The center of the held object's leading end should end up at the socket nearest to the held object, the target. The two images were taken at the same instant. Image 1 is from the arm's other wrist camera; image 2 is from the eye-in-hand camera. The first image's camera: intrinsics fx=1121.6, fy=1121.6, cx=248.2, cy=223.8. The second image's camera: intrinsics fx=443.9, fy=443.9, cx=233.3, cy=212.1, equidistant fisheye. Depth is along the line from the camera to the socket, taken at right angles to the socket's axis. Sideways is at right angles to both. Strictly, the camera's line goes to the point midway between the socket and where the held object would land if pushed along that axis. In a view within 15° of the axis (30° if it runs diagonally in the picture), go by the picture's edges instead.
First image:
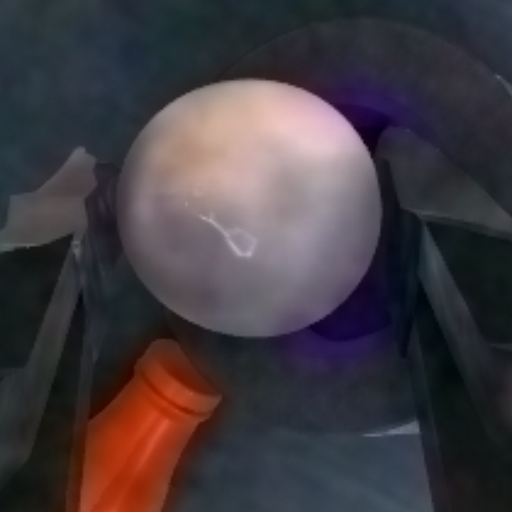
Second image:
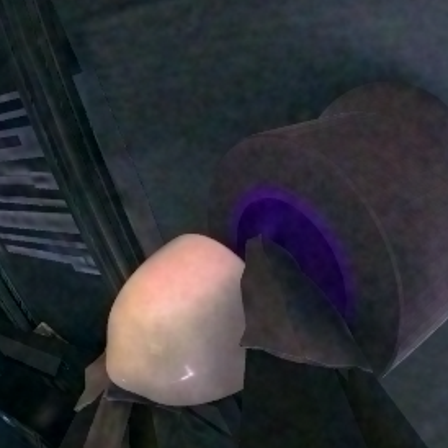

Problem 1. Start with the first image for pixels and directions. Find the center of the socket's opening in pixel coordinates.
(331, 221)
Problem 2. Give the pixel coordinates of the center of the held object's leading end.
(258, 209)
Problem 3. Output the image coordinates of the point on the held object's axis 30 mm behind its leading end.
(187, 192)
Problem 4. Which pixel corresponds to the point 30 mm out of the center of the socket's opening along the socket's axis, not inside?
(252, 190)
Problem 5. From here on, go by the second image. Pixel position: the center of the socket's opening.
(285, 273)
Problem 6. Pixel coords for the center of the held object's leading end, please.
(219, 306)
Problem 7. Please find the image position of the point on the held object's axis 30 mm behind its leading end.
(117, 371)
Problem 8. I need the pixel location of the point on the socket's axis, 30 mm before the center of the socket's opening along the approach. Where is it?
(183, 323)
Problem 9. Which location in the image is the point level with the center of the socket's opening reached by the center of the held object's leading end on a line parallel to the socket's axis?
(276, 278)
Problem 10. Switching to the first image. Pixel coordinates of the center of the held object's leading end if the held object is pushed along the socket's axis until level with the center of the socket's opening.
(306, 225)
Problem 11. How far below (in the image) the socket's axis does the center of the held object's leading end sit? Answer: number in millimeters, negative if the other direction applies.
2.2
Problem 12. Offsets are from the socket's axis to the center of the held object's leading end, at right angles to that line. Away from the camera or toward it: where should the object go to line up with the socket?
Toward it
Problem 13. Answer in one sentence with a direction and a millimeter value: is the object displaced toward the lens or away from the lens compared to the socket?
It is displaced 4.1 mm away from the lens.
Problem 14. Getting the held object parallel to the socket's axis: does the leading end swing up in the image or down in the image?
down
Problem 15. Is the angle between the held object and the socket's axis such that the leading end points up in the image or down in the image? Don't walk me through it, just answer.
up
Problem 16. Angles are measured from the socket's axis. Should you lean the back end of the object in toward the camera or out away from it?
away
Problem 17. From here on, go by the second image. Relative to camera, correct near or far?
Near
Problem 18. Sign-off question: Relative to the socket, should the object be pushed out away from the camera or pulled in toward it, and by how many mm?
In toward the camera, 4.6 mm
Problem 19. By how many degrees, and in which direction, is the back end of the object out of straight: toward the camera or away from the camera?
7°, toward the camera
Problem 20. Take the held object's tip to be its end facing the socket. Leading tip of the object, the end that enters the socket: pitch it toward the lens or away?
Toward the lens
